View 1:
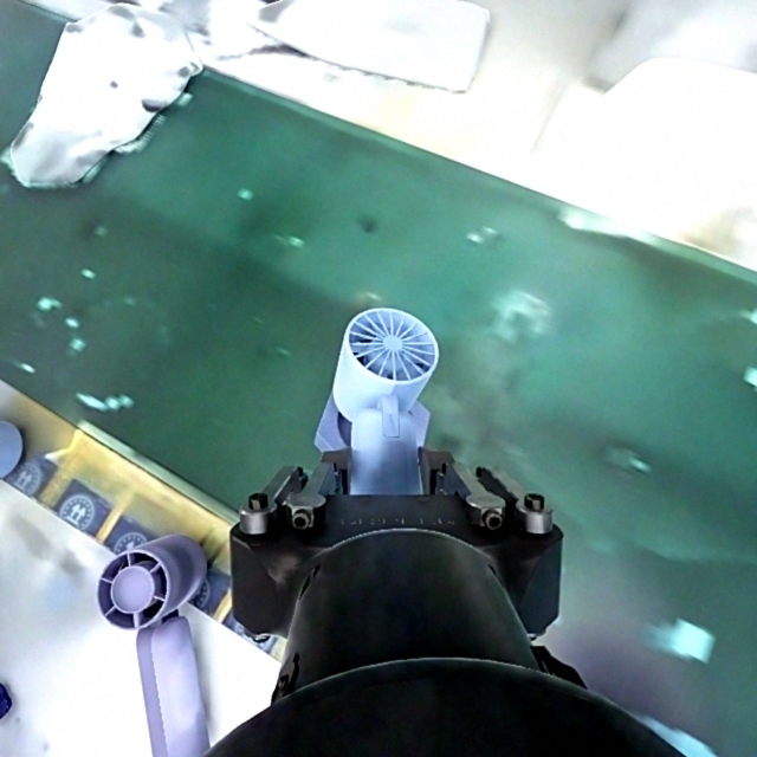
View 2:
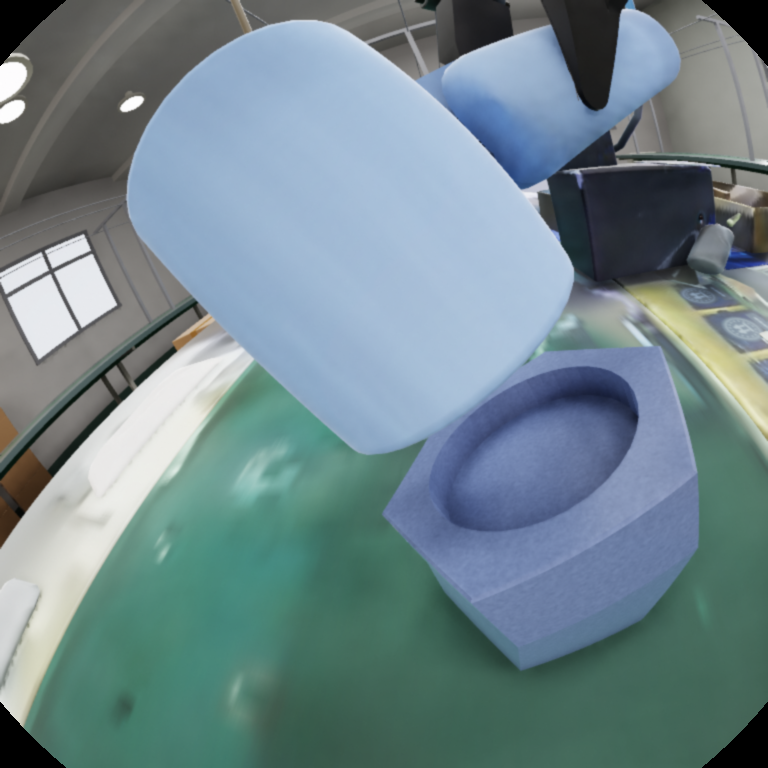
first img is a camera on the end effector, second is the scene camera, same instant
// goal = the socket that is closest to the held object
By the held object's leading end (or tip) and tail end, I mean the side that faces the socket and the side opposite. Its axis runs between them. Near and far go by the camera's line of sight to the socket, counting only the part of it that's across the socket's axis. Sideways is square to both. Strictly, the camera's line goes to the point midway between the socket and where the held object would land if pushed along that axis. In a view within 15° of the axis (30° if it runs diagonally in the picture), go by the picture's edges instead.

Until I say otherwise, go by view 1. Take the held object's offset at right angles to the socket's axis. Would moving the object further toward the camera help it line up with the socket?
Yes
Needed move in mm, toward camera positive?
2.0 mm
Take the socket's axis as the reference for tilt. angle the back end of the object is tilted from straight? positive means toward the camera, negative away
-8°
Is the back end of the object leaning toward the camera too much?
No
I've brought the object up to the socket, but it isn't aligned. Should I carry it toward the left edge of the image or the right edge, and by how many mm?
The right edge, 11.3 mm
